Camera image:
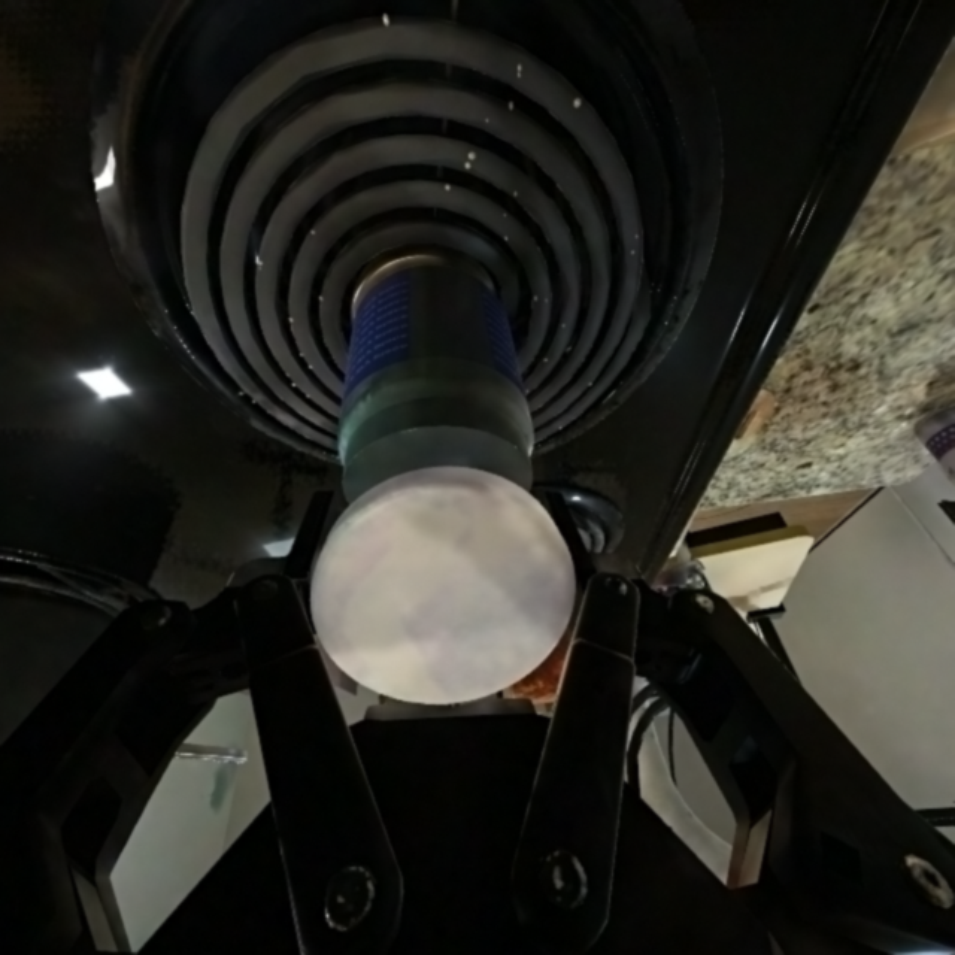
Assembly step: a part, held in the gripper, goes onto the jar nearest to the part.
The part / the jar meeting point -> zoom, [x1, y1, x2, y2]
[240, 360, 620, 740]
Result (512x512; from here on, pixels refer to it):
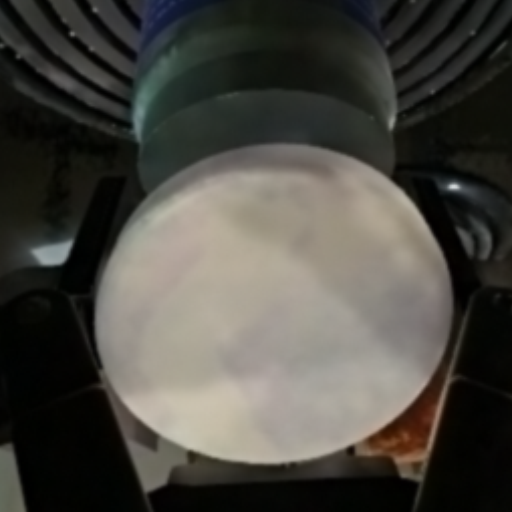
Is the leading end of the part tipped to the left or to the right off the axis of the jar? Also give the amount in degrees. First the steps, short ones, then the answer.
Leading end at (276, 297)
10 mm back along its center line: (277, 327)
If it were straight, that would be at (278, 346)
The difference has a component of 0.6 px to the left
At about 5.35 px/mm, that's 0.6 / 5.35 = 0.1 mm
Its rear end leans asin(0.1 / 10) = 1° that way, so its leading end points to the right
Answer: right, 1°
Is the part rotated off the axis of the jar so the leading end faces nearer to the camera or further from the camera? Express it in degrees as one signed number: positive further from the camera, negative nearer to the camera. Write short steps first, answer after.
If it were straight, the part would be seen about 67° from end-on
It's seen about 34° from end-on
Its rear end leans 67 - 34 = 33° nearer to the camera, so its leading end points further from the camera
Answer: 33
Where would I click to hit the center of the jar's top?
(269, 176)
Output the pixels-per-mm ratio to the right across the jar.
4.3
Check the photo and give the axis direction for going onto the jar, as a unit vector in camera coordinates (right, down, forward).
[-0.08, -0.80, 0.59]
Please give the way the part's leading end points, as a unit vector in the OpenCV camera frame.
[-0.08, -0.35, 0.93]
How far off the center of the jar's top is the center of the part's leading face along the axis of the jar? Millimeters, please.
29.8 mm
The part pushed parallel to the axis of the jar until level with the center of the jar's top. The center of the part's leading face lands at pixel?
(271, 175)
